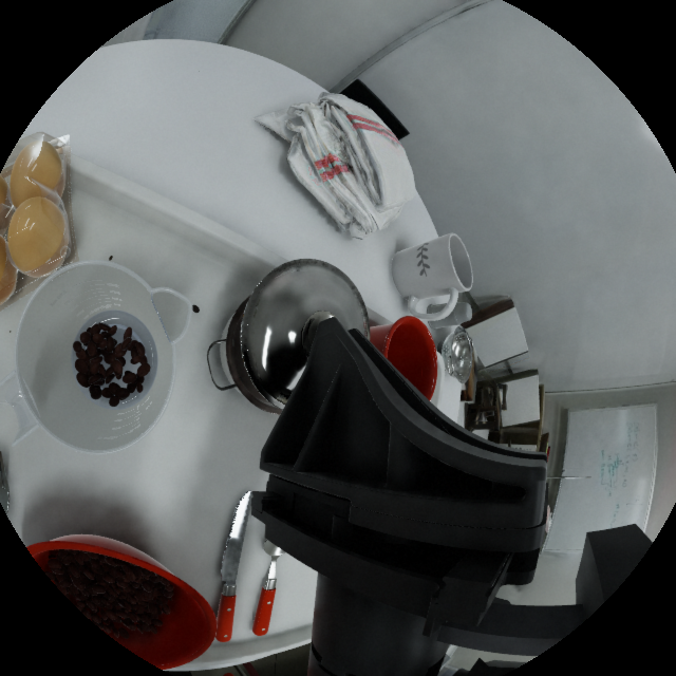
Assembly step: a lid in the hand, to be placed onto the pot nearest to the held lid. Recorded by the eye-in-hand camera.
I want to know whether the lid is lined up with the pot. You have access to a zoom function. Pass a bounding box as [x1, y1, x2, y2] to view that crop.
[160, 230, 410, 480]
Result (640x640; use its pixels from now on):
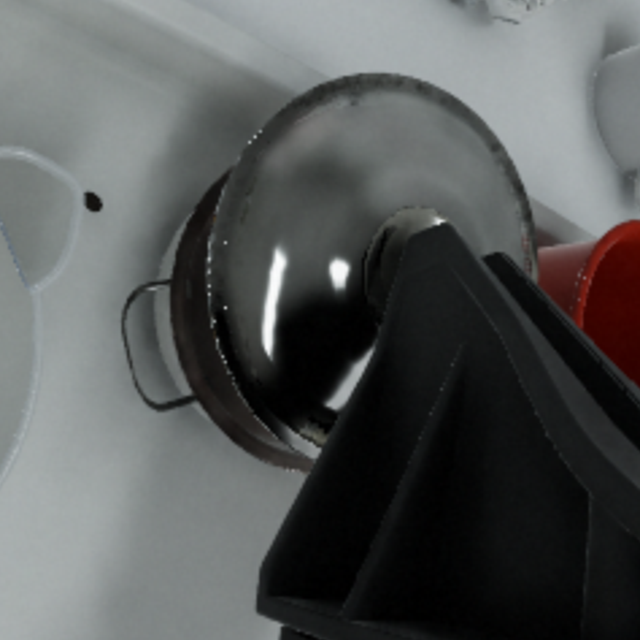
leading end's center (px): [399, 274]
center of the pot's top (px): [332, 304]
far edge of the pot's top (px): [459, 286]
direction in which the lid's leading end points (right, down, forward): [-0.65, -0.03, 0.76]
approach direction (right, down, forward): [-0.66, 0.09, 0.75]
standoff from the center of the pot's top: 45.5 mm
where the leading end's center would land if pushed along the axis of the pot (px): [305, 288]

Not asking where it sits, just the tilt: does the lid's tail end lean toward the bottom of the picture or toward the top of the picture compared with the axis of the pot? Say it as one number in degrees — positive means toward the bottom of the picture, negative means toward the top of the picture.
7

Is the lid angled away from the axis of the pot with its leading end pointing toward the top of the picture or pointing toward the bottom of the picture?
up

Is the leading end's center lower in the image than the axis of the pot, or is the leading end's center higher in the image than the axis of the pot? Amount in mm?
5.6 mm higher

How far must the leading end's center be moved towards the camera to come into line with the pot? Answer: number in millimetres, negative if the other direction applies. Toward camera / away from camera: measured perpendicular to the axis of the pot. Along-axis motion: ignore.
-8.3

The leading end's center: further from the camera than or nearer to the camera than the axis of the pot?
nearer
